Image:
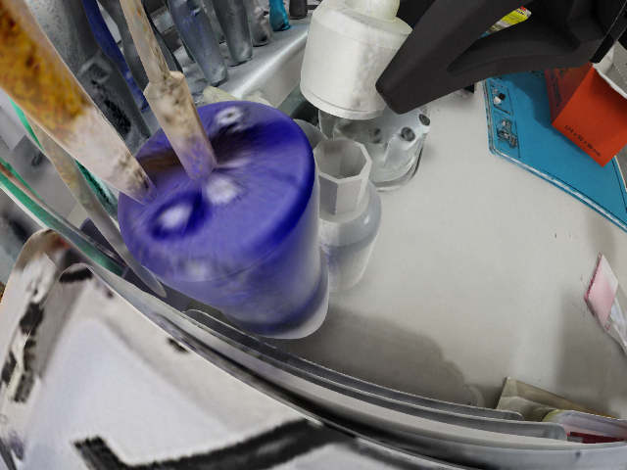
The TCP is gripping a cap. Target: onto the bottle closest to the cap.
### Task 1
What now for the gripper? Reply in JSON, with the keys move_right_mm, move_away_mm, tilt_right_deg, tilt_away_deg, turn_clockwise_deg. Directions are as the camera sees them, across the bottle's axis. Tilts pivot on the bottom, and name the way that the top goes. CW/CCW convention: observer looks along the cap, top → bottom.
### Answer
{"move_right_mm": 0.8, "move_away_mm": -6.0, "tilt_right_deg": -12, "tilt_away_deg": -5, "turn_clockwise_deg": 0}
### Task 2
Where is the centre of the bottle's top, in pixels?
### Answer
[341, 158]
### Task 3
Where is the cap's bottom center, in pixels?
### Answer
[344, 91]
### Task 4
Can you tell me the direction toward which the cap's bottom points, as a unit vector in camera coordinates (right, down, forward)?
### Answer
[-0.19, 0.45, 0.87]
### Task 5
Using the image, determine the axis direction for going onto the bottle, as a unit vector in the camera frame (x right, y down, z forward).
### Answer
[0.02, 0.41, 0.91]
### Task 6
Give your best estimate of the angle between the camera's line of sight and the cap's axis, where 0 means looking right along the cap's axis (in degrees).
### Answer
60
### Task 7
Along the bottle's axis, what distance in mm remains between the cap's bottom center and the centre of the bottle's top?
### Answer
19 mm
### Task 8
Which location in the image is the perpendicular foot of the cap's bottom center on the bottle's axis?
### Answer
[346, 106]
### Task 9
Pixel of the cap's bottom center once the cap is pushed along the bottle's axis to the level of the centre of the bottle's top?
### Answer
[339, 143]
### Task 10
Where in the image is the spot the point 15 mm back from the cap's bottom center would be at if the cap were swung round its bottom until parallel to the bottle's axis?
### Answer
[347, 38]
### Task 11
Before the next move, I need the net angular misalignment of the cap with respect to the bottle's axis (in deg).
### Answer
12
